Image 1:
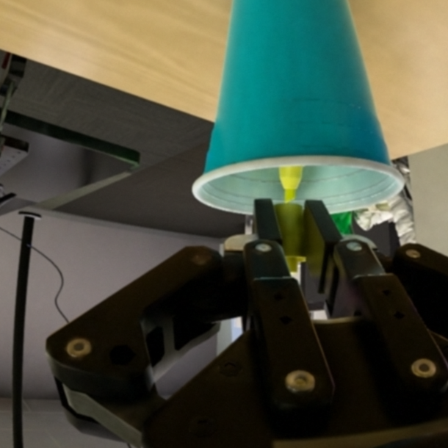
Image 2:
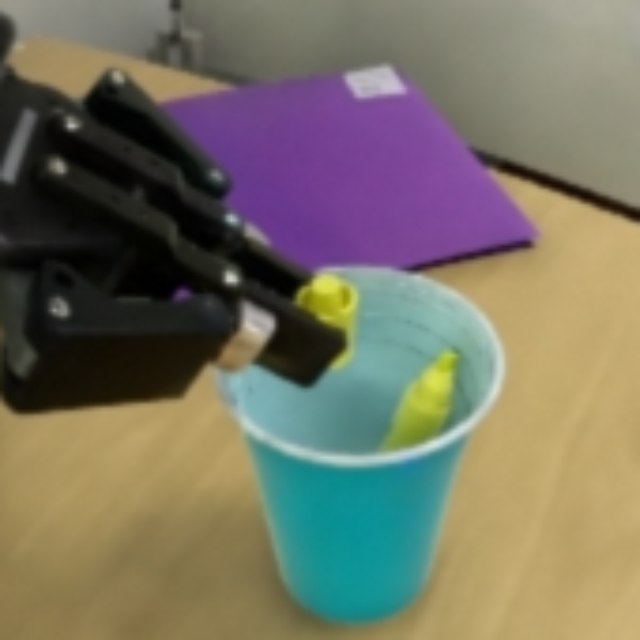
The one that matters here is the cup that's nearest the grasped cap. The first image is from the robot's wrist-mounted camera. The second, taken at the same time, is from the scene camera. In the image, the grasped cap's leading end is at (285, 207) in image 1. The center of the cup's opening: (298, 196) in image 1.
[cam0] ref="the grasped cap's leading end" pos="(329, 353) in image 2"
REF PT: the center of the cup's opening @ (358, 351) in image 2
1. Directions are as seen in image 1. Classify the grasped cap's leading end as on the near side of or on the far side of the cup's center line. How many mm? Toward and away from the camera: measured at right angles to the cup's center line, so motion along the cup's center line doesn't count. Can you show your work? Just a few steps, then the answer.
Image 1: leading end at (285, 207), cup at (298, 196)
Image 2: leading end at (329, 353), cup at (358, 351)
Let g be the gap along the axis, d the offset away from image 1's camera, and s the offset to the right in image 1
s ≈ -6.0 mm
In image 1 it looks 4.5 mm out along the axis: 0.97 g + 0.23 d = 4.5
In image 2 it looks -9.2 mm across the axis (right is positive): 0.95 d - 0.31 s = -9.2
Solving: g = 7.4 mm, d = -11.6 mm
Answer: 11.6 mm to the near side
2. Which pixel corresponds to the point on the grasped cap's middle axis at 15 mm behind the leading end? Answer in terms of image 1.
(286, 242)
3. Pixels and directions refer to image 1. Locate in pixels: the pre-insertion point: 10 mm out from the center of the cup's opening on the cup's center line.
(299, 218)
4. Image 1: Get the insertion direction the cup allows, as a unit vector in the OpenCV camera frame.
[0.02, -0.93, 0.38]
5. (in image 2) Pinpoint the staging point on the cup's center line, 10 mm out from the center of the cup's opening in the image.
(359, 328)
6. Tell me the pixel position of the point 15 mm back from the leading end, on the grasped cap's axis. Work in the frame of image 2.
(327, 316)
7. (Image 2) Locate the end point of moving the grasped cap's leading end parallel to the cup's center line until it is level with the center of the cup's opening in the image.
(329, 370)
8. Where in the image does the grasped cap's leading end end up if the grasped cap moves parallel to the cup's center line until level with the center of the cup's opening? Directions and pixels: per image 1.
(285, 190)
